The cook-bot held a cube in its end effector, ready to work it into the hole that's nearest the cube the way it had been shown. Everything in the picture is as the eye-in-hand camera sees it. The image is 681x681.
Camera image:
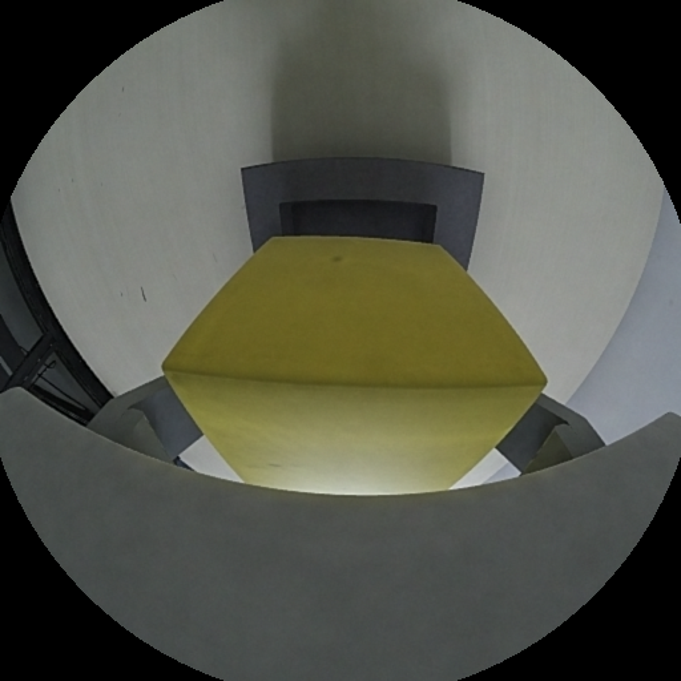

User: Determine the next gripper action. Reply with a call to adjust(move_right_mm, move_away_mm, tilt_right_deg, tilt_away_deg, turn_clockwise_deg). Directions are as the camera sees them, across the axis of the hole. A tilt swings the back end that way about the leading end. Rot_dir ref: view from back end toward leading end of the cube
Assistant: adjust(1.7, -9.8, -1, 2, -2)

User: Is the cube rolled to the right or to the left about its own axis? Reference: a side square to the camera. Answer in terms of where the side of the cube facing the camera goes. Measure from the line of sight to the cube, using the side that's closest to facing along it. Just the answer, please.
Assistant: Right

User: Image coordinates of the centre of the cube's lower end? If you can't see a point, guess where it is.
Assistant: (352, 310)

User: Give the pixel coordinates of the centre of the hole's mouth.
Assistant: (357, 271)

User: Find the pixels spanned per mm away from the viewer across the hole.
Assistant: 2.1

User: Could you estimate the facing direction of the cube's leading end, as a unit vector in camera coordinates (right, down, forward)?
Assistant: [0.04, -0.63, 0.78]

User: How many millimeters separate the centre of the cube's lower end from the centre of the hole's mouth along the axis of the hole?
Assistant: 15.4 mm

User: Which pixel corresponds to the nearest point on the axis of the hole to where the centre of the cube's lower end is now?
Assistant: (357, 289)

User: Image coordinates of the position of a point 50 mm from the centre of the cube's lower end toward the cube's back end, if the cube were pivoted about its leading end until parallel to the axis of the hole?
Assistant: (348, 426)

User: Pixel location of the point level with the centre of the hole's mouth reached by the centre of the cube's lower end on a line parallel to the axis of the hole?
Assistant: (353, 291)
